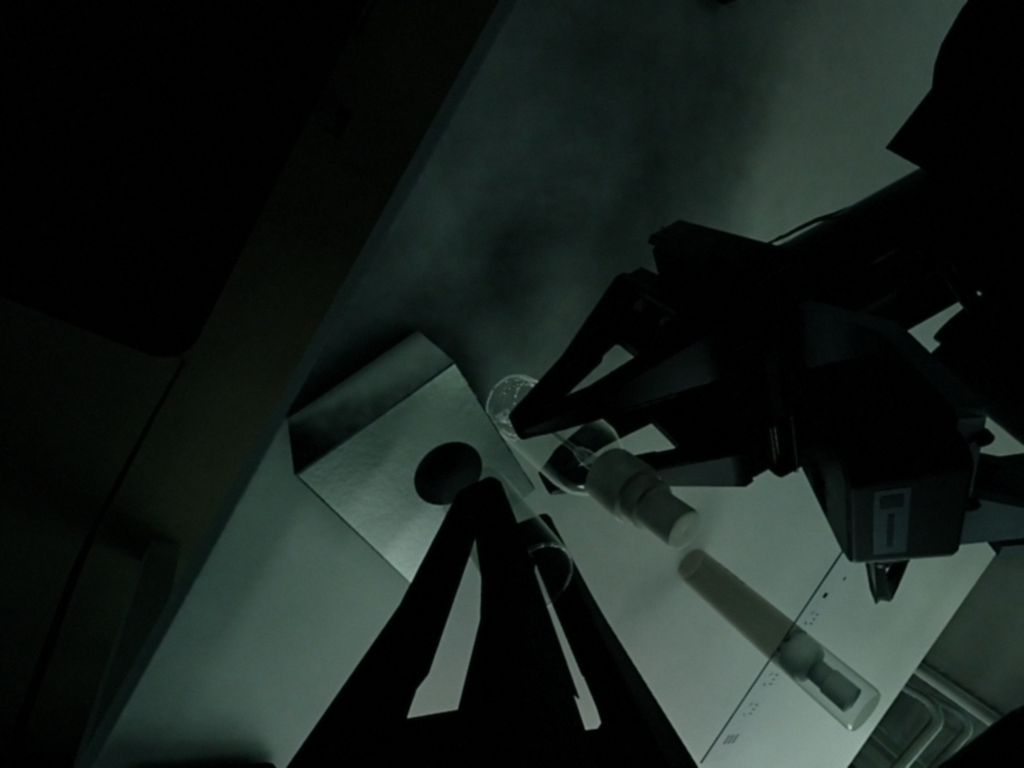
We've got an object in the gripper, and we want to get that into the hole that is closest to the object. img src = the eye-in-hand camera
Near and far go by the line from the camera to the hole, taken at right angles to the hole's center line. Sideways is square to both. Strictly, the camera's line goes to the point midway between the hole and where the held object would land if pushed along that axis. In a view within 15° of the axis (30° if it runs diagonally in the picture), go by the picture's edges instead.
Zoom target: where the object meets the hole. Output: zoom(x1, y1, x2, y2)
zoom(340, 370, 540, 570)
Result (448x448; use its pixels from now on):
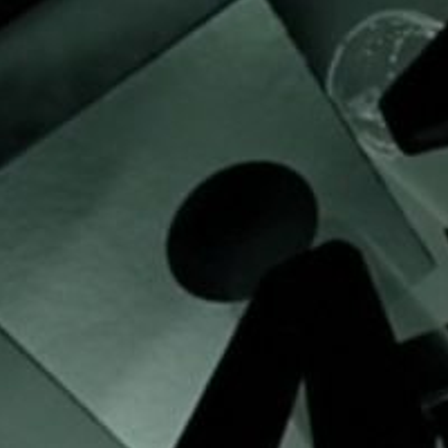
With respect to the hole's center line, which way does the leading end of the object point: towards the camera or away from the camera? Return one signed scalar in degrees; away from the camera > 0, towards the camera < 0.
1
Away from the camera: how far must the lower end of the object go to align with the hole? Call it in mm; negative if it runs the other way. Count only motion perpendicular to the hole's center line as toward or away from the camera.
3.1
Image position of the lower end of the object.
(306, 289)
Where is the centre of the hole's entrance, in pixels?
(244, 233)
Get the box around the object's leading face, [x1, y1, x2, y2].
[230, 217, 378, 358]
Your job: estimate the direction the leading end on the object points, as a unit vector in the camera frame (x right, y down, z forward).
[-0.45, -0.32, 0.84]
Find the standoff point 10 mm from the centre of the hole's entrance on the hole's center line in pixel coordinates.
(266, 264)
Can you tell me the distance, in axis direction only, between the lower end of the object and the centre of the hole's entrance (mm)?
24.2 mm
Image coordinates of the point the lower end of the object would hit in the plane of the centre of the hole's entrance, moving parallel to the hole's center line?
(250, 211)
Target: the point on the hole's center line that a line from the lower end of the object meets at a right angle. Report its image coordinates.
(299, 313)
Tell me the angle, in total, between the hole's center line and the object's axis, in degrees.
1 deg
